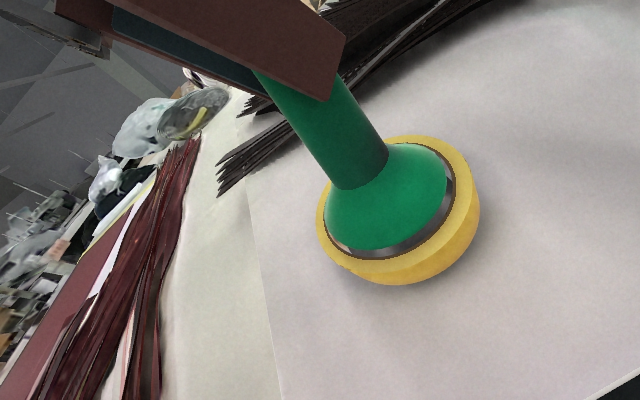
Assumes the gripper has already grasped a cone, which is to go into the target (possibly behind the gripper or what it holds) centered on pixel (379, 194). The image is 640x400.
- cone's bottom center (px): [378, 193]
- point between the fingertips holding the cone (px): [302, 74]
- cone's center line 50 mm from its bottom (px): [329, 125]
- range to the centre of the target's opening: 14.8 cm
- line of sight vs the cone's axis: 46.4°
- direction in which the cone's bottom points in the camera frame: [0.57, 0.57, 0.59]
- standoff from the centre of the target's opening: 6 mm
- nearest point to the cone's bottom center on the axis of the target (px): [375, 188]
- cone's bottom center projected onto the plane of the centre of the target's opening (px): [383, 198]
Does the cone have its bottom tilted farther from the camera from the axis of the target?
no
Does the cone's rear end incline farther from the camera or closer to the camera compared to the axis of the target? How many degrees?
farther, 1.7°
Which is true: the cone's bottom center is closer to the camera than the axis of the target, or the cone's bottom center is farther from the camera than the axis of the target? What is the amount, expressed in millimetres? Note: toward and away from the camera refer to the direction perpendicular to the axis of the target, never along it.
closer, 5 mm
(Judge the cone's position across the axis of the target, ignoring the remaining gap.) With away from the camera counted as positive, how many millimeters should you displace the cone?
5 mm
